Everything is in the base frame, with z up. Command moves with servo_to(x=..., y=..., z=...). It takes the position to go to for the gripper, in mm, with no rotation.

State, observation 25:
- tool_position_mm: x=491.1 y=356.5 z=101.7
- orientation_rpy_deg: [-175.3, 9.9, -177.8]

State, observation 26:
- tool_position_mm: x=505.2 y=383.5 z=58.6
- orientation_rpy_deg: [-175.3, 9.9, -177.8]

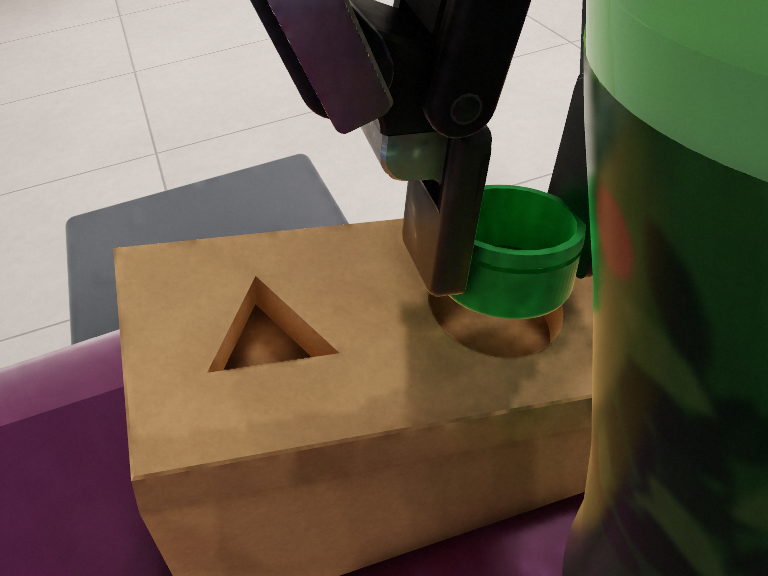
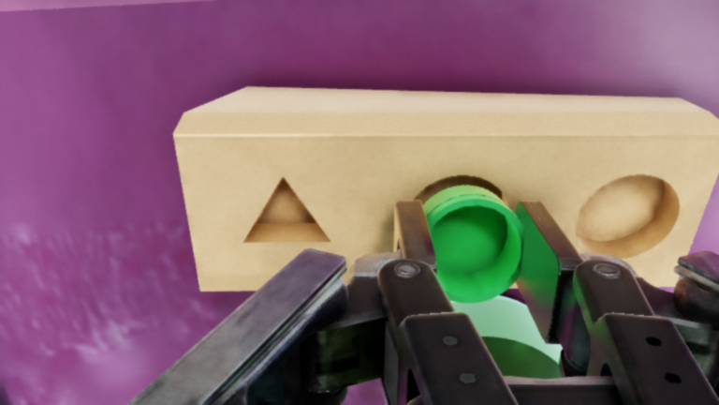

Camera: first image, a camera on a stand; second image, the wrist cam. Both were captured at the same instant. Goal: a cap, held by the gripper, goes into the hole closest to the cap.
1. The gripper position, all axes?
x=505.2 y=383.5 z=58.6
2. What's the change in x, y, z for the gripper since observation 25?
x=14.1 y=27.0 z=-43.1
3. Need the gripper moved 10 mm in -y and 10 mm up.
servo_to(x=505.2, y=373.5, z=68.6)
